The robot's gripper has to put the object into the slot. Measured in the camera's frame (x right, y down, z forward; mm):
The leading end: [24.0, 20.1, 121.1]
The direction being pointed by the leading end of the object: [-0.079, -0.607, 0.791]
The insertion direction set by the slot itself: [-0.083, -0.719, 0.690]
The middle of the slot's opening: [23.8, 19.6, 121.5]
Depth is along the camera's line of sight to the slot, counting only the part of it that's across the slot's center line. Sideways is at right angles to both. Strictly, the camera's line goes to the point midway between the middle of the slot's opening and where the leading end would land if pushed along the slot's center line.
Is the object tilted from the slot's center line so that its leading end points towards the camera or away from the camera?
Away
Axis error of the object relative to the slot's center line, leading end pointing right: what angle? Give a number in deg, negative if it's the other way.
-2
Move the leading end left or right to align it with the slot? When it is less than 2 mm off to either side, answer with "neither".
neither
